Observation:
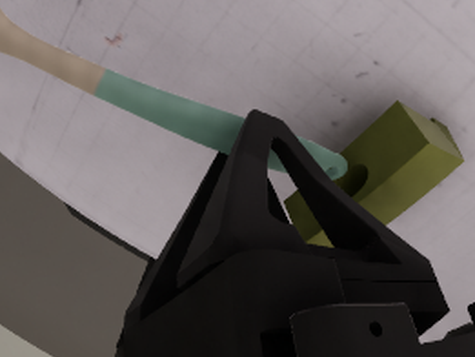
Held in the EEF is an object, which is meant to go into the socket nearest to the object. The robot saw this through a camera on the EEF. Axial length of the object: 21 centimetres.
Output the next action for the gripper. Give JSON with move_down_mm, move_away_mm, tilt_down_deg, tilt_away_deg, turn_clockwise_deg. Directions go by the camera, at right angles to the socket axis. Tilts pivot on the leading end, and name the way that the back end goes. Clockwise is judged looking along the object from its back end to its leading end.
{"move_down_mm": 5.0, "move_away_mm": -3.4, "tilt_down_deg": 0, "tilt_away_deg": -12, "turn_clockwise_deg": 0}
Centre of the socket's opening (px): (347, 184)
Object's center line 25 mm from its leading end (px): (299, 158)
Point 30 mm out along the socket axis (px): (301, 172)
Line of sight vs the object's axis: 49 degrees
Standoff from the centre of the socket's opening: 0.1 mm
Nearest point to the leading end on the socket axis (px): (347, 184)
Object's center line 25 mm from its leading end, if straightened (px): (307, 160)
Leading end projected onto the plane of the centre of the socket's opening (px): (344, 171)
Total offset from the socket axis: 6.0 mm
